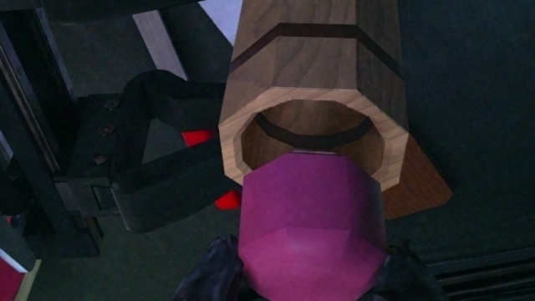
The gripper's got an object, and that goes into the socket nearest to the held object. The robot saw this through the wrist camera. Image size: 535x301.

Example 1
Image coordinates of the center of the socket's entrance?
[312, 155]
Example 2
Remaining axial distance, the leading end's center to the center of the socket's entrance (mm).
12.7 mm
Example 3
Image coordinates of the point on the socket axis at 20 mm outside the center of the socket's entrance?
[307, 227]
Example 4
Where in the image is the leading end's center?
[308, 178]
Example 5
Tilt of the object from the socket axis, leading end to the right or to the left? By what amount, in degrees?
Left, 3 degrees
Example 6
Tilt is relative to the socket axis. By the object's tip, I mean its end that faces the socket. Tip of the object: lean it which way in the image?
Right
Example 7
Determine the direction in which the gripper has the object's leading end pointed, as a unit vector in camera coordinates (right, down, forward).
[0.03, -0.78, 0.63]
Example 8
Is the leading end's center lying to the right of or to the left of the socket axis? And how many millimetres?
Left, 0.4 mm
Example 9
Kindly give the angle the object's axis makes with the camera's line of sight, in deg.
54 degrees
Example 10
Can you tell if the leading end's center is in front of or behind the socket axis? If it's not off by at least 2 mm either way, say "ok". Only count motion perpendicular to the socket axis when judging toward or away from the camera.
In front
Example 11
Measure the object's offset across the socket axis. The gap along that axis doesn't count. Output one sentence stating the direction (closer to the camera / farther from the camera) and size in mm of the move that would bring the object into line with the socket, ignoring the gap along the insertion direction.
Move it 7.3 mm farther from the camera.
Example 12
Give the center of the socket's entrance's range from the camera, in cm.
14.0 cm
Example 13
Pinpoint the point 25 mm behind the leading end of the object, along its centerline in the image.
[310, 288]
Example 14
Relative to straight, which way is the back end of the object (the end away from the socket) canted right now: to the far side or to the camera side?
Far side
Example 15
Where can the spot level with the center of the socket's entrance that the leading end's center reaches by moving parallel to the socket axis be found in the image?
[311, 133]
